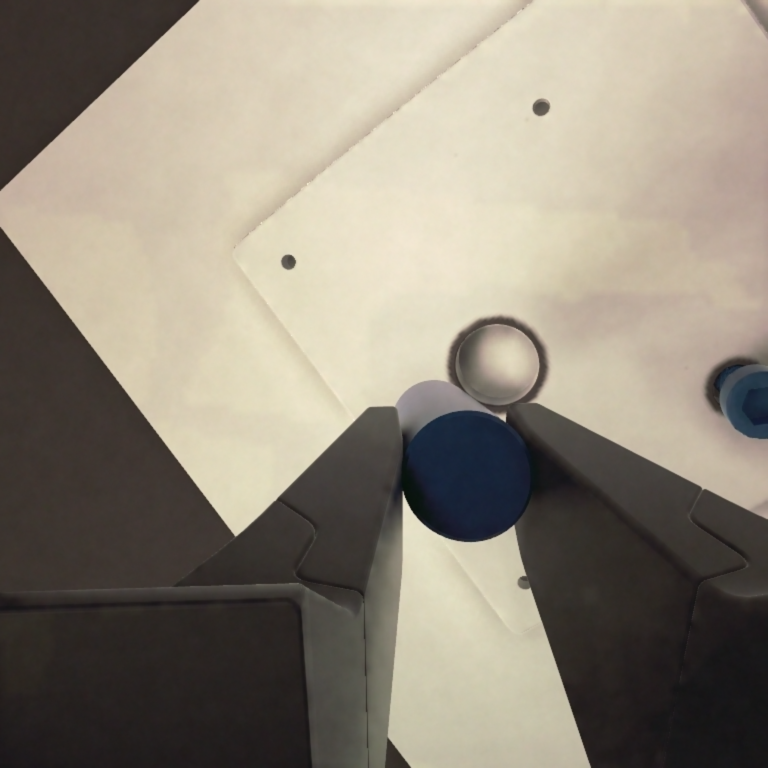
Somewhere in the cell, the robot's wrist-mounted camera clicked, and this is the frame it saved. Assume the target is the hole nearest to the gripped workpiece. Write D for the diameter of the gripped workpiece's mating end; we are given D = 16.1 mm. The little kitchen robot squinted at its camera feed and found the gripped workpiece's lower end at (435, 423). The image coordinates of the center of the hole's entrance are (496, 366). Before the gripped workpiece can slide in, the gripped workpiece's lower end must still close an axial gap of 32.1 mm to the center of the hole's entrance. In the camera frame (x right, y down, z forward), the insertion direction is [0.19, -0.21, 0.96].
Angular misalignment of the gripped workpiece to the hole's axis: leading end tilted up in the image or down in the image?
Down

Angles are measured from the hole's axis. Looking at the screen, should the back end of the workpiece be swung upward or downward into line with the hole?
downward

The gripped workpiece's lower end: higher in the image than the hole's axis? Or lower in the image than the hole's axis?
Lower
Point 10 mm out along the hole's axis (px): (494, 375)
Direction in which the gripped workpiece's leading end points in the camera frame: [-0.02, -0.08, 1.00]
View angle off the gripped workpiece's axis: 9°
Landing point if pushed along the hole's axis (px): (452, 385)
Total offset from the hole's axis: 10.5 mm
